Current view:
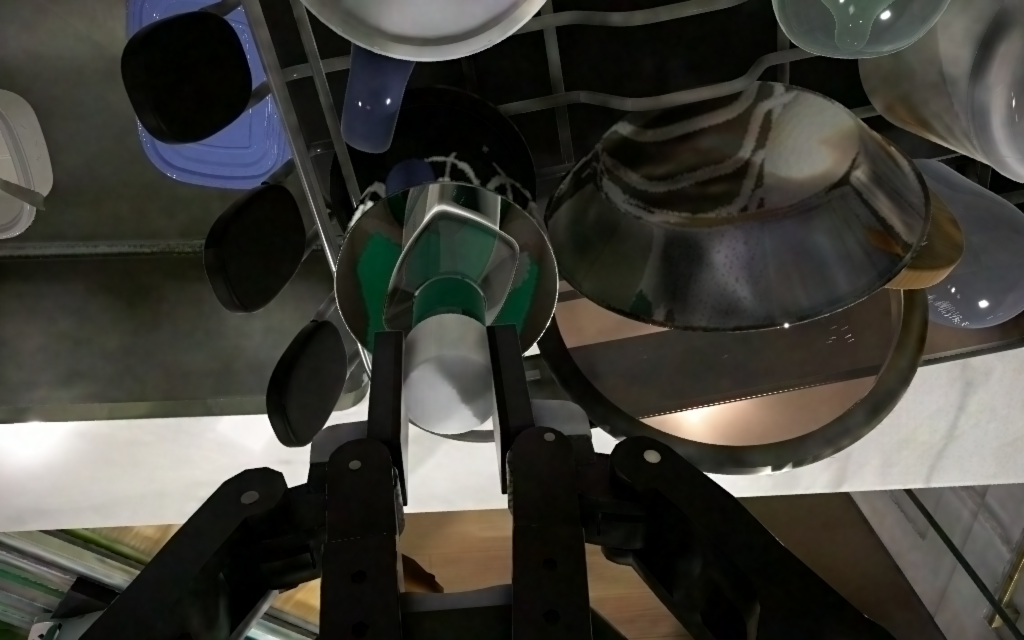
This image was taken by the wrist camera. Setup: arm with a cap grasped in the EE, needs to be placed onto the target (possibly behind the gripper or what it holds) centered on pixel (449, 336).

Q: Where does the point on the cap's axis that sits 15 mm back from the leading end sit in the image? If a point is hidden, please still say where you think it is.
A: (450, 388)

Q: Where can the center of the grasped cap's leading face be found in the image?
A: (449, 353)

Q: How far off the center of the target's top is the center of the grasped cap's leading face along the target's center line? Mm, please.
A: 13.7 mm

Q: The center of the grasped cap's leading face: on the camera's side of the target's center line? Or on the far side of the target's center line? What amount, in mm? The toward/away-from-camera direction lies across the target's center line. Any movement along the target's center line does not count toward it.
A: camera's side, 3.3 mm

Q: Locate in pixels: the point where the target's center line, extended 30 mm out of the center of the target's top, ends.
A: (449, 402)

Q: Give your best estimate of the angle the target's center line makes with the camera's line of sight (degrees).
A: 31°

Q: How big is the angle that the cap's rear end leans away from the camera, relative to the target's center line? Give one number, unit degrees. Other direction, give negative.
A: +1

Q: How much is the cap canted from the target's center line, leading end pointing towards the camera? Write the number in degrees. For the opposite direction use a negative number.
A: +1

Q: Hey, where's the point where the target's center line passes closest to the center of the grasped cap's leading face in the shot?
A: (449, 364)

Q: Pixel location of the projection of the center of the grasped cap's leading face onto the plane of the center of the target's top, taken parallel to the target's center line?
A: (449, 326)

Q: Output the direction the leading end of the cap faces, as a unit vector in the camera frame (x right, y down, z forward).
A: [-0.08, -0.51, 0.86]
